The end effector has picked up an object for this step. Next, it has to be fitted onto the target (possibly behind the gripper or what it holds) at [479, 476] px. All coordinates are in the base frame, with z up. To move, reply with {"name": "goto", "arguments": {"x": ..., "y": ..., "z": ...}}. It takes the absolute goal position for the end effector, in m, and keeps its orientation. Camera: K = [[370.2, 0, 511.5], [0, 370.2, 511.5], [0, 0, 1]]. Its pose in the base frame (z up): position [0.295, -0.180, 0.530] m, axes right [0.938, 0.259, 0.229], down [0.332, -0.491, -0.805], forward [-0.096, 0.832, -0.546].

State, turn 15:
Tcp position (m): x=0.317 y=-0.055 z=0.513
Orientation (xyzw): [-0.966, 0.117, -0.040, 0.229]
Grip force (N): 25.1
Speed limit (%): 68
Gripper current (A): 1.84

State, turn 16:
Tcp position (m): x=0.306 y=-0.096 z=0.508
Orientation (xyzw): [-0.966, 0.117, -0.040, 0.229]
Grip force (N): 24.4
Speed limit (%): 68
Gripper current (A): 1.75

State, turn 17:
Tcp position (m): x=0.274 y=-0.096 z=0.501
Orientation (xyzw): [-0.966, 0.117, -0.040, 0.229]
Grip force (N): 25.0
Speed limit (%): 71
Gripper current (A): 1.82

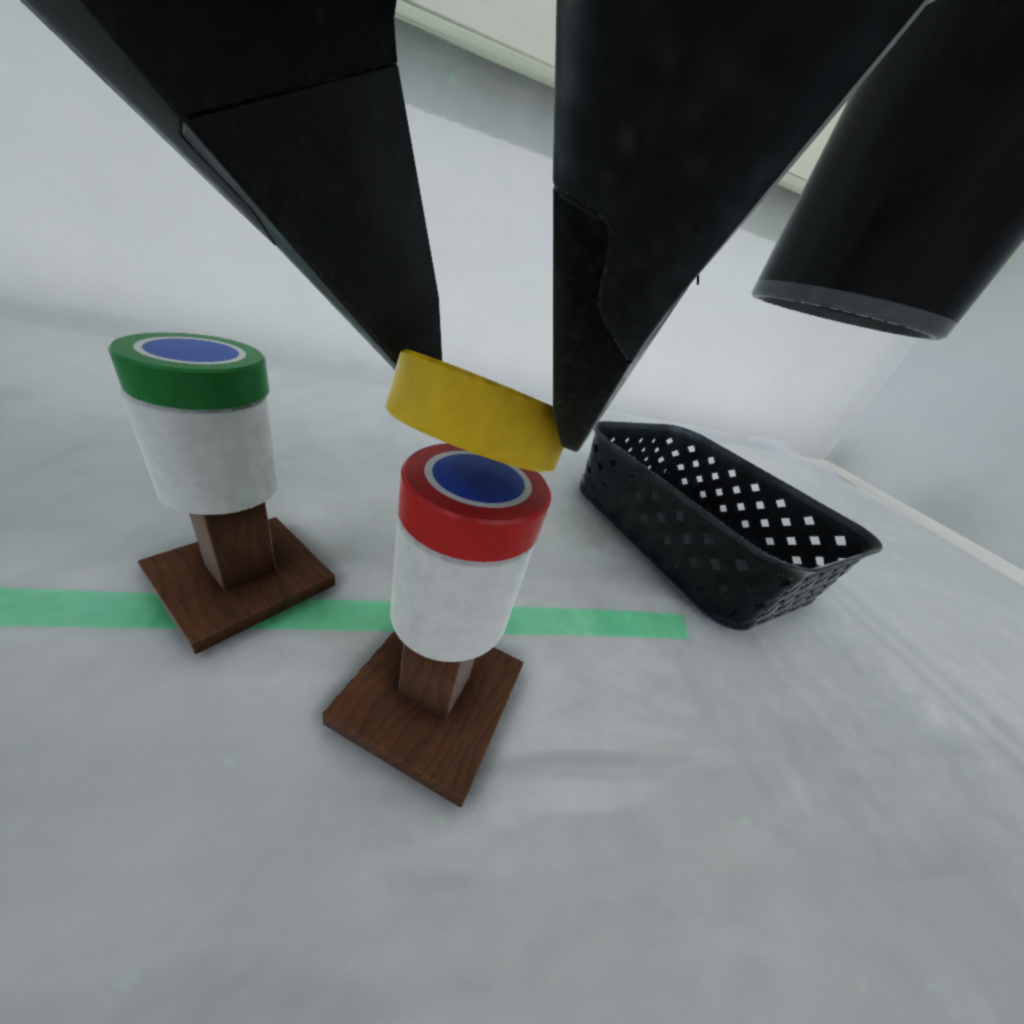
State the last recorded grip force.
25.0 N
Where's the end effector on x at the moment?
0.274 m
